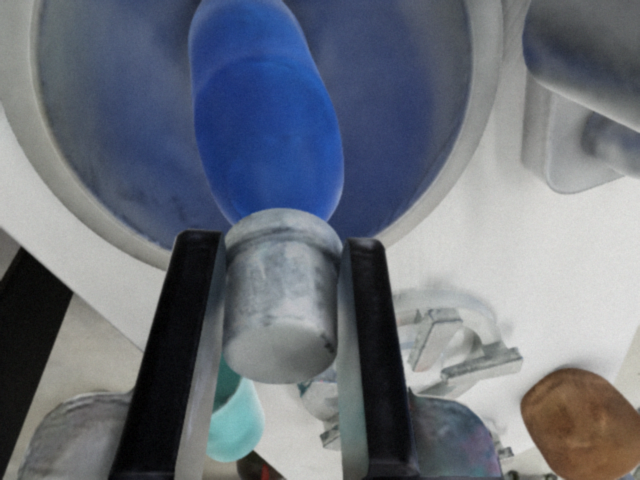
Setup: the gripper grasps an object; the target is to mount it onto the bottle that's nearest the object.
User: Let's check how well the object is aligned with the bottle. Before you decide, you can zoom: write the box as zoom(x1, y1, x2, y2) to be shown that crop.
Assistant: zoom(130, 70, 460, 400)
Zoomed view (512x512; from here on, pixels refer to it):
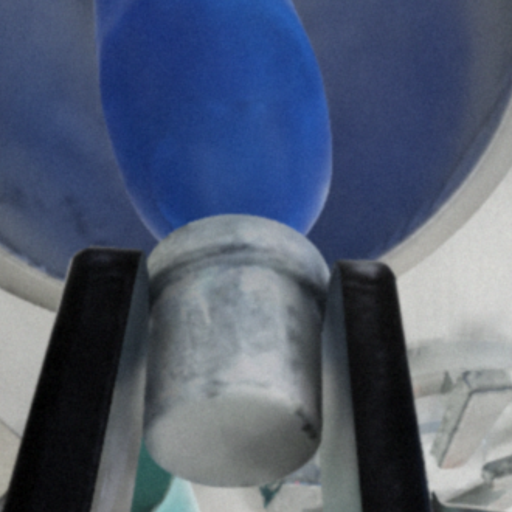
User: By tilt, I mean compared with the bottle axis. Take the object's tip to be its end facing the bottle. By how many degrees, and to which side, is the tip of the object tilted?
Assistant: 8° to the right
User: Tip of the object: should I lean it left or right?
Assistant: Left.
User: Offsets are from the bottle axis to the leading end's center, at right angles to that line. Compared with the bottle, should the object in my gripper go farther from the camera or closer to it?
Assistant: It should go farther from the camera.
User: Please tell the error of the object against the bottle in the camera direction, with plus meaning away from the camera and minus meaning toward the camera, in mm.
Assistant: -4 mm
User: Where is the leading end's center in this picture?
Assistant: (237, 288)
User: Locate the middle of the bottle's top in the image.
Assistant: (239, 218)
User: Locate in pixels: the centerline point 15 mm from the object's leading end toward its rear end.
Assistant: (235, 374)
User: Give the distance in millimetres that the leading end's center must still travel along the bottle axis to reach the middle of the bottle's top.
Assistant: 21 mm
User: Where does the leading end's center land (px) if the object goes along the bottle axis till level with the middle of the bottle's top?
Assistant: (221, 202)
